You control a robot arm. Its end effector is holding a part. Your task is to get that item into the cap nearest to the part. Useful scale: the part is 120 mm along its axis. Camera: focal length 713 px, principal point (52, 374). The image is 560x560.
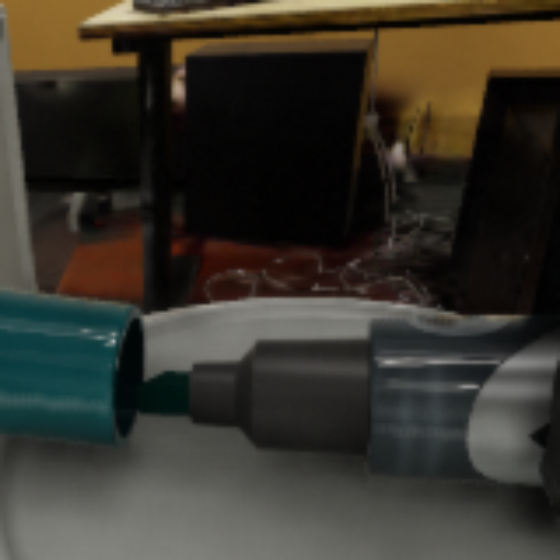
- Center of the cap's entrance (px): (130, 377)
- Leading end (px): (141, 395)
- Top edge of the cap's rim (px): (137, 317)
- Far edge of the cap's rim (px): (142, 379)
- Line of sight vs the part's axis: 74 degrees
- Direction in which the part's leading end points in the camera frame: [-0.92, -0.01, 0.39]
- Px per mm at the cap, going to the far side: 1.9
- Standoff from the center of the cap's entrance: 0.9 mm
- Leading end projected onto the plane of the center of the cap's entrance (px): (133, 394)
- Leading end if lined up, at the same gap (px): (137, 378)
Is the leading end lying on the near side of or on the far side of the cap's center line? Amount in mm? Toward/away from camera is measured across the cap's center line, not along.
Far side, 3.1 mm
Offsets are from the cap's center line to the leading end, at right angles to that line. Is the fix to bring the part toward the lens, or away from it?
Toward the lens, 3.1 mm.
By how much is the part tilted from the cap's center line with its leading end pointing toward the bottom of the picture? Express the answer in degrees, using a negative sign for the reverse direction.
6
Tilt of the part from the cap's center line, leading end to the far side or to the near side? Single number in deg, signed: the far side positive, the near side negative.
5
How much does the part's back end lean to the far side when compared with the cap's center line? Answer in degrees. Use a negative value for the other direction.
-5
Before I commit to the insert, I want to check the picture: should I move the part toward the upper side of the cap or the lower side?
Move it toward the upper side in the picture.
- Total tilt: 7 degrees
